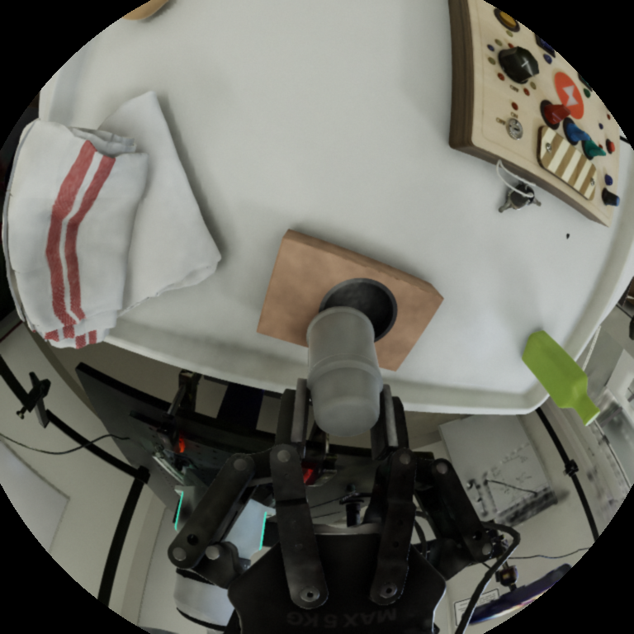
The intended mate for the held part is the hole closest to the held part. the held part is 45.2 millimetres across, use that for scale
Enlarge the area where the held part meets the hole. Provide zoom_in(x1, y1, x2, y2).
zoom_in(210, 200, 430, 420)
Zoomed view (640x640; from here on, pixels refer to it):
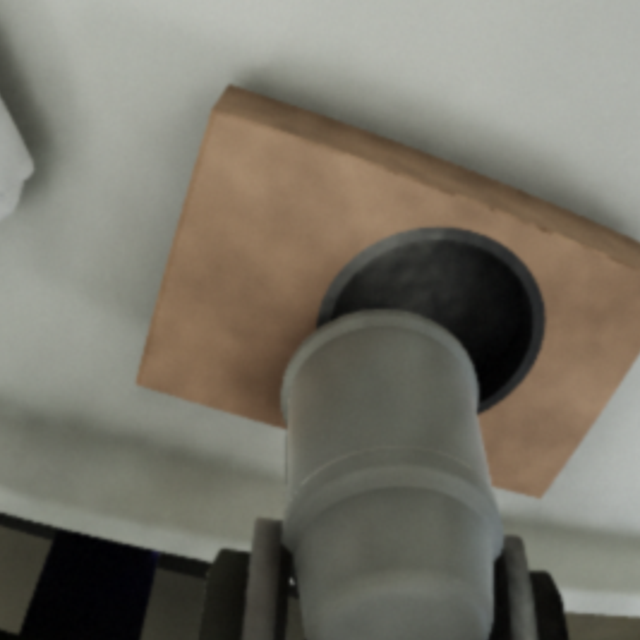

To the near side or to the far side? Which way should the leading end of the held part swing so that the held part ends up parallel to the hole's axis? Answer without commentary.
near side

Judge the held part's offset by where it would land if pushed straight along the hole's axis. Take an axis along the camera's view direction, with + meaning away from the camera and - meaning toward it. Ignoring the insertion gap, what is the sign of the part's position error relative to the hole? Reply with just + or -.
+

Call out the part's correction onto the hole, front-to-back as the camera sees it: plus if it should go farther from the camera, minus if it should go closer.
-8.5 mm
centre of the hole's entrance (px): x=432, y=334
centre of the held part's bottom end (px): x=379, y=395
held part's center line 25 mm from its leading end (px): x=385, y=461
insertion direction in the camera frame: [0.02, -0.52, 0.85]
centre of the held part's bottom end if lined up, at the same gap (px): x=437, y=355
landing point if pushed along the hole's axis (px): x=377, y=373
